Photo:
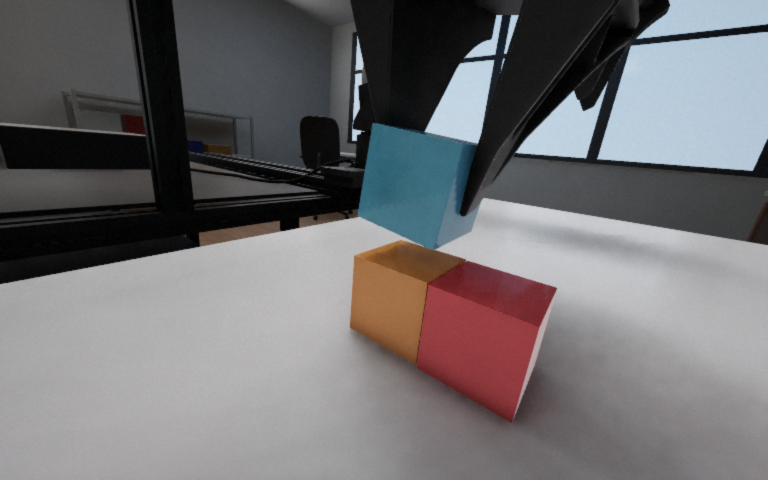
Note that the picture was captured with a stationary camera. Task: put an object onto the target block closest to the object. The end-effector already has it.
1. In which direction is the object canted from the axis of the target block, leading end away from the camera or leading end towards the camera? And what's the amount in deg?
Away, 5 degrees
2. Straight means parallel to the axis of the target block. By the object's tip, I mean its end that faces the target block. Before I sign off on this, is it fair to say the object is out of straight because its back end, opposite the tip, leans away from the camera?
No
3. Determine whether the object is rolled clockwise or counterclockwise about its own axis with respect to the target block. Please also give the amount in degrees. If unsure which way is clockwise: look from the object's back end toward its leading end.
Counterclockwise, 1 degree
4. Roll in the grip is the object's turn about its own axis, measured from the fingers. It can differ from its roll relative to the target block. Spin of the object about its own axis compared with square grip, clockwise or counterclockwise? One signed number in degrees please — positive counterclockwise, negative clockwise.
0
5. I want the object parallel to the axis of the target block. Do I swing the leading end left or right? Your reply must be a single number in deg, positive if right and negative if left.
7
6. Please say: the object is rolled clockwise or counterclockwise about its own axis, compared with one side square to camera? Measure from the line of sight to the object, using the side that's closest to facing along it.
Clockwise
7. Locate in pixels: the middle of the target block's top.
(411, 257)
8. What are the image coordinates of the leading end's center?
(416, 224)
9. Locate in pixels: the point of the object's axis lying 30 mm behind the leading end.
(432, 159)
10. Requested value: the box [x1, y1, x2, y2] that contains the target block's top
[353, 239, 467, 283]
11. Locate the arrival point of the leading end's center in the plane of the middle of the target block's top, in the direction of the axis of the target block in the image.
(412, 257)
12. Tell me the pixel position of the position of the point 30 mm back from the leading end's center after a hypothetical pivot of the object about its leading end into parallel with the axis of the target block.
(424, 158)
